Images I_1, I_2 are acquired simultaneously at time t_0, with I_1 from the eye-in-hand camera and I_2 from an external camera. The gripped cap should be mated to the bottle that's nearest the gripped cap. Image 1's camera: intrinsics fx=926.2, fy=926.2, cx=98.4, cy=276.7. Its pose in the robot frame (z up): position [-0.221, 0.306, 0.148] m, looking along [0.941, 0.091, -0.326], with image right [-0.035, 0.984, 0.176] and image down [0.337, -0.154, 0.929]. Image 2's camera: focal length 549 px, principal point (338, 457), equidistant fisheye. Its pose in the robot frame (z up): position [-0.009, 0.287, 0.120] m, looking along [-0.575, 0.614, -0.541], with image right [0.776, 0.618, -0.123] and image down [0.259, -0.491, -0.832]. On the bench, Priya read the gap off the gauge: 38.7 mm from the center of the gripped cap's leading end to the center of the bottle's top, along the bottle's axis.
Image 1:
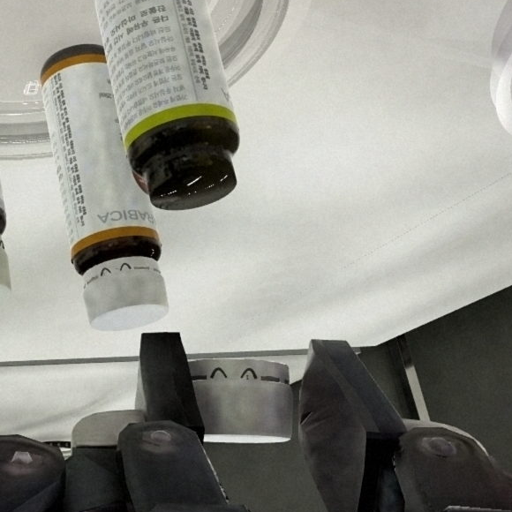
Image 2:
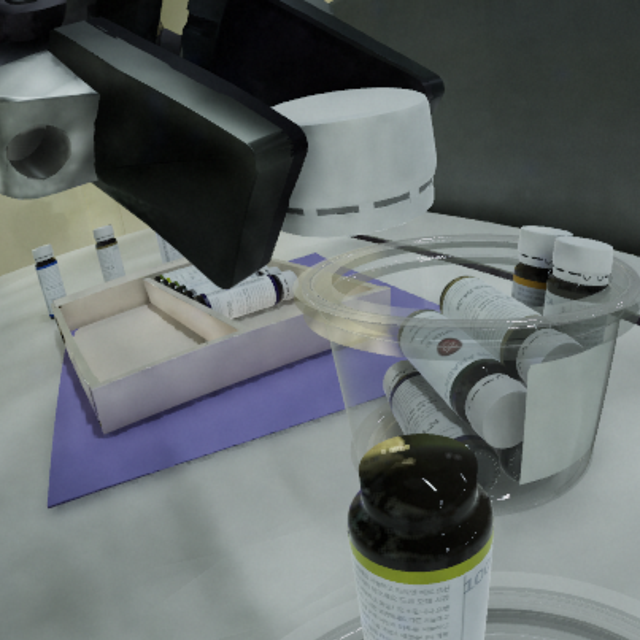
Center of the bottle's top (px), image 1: (193, 191)
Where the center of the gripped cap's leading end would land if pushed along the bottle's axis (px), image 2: (380, 459)
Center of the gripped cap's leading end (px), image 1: (232, 366)
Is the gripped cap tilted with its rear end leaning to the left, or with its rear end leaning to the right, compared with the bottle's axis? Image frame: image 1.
Left
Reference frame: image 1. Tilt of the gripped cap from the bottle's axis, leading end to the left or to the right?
Right
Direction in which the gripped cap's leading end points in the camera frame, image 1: [0.03, -0.97, 0.22]
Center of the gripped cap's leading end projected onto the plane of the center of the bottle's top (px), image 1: (189, 180)
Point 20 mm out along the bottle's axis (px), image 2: (410, 341)
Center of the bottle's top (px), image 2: (417, 464)
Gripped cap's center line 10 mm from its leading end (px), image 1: (232, 420)
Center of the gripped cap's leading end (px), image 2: (352, 204)
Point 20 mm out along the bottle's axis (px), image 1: (214, 281)
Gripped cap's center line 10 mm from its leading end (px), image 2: (340, 130)
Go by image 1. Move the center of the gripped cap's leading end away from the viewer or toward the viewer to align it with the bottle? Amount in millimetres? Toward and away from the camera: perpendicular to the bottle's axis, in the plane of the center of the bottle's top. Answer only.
6 mm away
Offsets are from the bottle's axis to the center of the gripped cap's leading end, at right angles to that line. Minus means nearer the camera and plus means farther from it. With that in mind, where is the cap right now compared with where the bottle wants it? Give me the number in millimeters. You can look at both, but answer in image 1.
-6 mm
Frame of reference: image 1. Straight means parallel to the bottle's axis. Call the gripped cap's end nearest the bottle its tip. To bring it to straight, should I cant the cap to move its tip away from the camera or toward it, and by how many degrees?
Tip away from the camera, 4°
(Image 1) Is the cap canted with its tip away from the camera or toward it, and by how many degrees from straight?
Tip toward the camera, 4°
